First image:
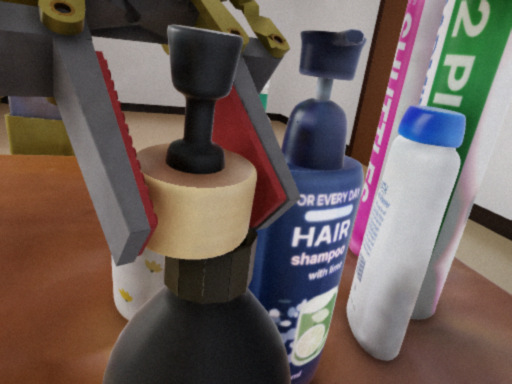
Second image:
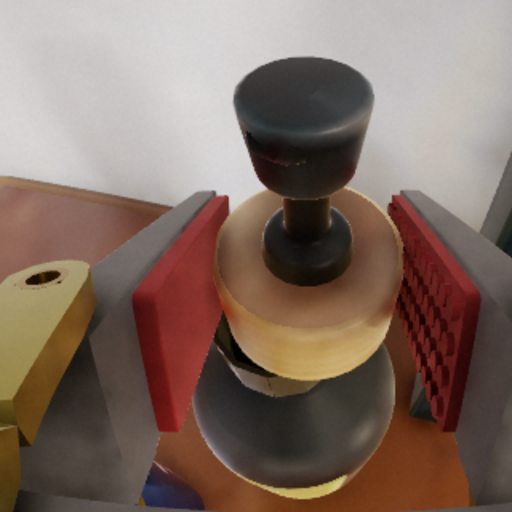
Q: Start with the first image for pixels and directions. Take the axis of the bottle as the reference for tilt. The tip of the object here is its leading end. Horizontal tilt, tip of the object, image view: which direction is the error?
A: Left
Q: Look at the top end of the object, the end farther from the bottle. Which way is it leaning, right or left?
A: Right
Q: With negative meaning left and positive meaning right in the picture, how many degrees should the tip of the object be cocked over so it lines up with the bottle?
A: 2°
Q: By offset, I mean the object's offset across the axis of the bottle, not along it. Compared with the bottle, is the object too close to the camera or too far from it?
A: Too close
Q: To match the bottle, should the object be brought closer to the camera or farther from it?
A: Farther
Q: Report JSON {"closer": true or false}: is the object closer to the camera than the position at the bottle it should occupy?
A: {"closer": true}
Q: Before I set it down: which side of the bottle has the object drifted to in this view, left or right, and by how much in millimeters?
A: Left, 7 millimeters
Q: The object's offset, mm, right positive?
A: -7 mm
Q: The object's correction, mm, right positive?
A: 7 mm
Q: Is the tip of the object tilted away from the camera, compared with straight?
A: Yes
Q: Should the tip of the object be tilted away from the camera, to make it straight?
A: No
